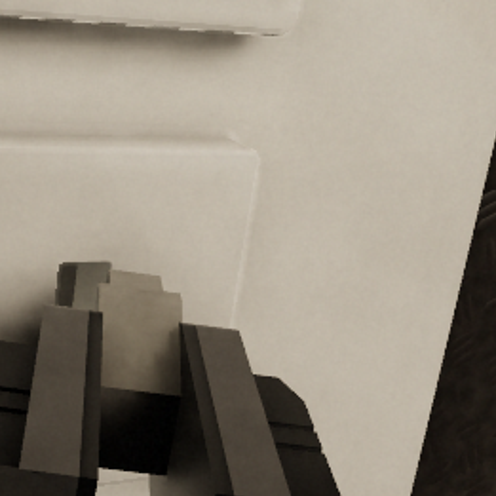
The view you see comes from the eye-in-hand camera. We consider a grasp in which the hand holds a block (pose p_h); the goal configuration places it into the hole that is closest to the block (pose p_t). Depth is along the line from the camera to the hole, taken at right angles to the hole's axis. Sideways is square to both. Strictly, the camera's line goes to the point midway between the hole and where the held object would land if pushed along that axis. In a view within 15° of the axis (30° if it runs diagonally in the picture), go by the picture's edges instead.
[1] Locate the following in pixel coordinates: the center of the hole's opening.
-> (77, 331)

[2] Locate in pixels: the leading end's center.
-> (123, 338)

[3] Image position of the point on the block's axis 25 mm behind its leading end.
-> (131, 429)

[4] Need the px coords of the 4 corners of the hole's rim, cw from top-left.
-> (59, 263), (112, 261), (94, 395), (44, 400)

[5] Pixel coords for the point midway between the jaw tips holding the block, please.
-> (127, 419)

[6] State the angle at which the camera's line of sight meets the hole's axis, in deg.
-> 34°

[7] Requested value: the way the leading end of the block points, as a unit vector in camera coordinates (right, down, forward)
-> [-0.02, -0.33, 0.94]

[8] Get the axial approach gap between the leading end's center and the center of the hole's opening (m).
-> 0.0059 m

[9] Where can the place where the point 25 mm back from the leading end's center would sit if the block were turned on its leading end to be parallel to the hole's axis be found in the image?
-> (224, 427)

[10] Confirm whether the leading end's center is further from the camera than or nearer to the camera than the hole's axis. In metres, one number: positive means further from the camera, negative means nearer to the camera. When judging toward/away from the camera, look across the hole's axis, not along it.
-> 0.0020

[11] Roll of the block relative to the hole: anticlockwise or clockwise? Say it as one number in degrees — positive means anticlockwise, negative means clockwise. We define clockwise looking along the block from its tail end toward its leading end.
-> -1

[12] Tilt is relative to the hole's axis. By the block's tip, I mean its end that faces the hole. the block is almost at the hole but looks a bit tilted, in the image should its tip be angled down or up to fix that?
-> its tip should be angled down.

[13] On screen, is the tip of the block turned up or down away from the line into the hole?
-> up

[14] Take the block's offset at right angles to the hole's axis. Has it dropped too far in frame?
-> No

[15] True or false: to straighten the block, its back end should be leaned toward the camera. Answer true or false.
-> false

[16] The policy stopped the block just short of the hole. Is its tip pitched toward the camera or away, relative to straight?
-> Its tip is pitched away from the camera.
